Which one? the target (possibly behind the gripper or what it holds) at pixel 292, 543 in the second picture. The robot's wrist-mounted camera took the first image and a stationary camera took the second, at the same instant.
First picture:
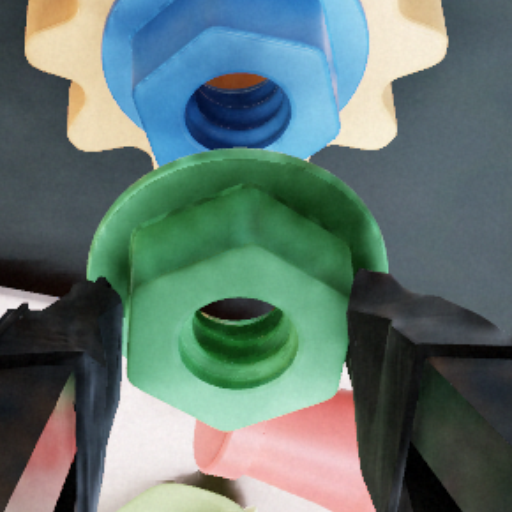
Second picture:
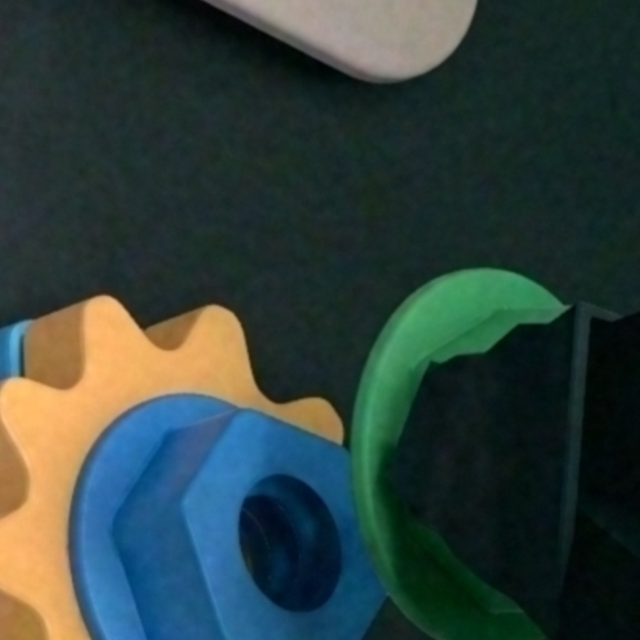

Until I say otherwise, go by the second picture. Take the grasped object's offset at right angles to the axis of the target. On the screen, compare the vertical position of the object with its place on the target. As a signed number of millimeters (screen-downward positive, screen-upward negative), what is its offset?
-3 mm
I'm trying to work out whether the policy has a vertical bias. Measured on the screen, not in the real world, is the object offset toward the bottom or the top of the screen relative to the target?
Top
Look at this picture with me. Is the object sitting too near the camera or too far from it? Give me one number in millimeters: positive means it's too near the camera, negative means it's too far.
-1 mm
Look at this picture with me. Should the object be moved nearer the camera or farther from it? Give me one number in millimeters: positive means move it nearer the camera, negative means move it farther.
+1 mm
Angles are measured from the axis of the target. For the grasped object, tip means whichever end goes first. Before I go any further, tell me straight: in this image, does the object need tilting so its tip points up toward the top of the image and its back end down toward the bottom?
No
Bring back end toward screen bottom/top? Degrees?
Toward screen top, 11.3°
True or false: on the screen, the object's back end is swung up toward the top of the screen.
False
